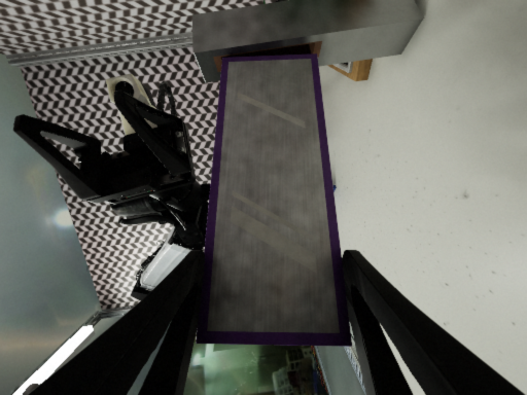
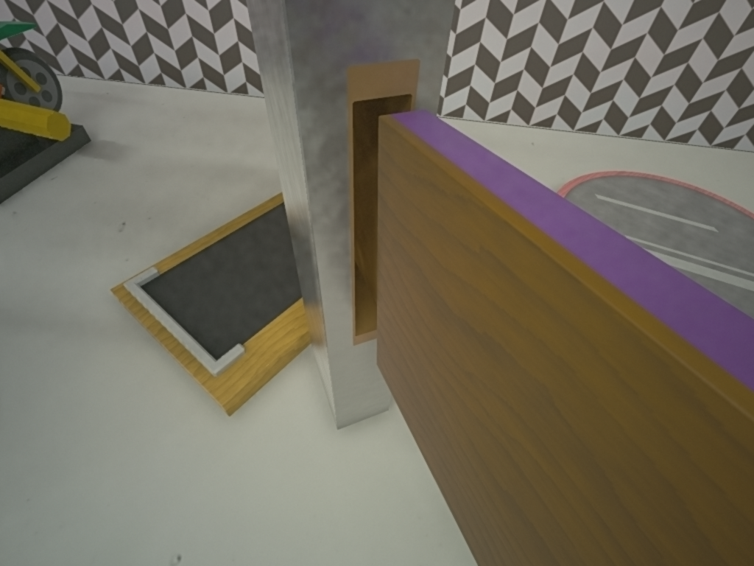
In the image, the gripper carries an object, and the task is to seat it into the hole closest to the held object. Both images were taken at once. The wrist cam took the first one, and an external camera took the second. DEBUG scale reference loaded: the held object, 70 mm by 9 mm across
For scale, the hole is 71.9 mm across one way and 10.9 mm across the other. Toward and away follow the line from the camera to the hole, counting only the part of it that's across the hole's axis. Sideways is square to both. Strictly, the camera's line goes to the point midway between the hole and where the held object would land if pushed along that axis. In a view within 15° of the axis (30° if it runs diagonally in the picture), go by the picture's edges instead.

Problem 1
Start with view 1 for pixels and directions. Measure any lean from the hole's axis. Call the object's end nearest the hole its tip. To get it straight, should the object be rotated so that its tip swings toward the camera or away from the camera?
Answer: Toward the camera
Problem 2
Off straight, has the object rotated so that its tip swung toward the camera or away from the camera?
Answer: Away from the camera
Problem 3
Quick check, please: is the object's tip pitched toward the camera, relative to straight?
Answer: No
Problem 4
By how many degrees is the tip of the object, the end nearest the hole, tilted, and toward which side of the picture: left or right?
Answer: 7° to the right
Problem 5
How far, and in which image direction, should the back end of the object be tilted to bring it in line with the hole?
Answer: 7° to the right
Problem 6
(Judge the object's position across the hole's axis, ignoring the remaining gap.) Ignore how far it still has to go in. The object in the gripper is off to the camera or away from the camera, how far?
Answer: To the camera, 1.9 mm.
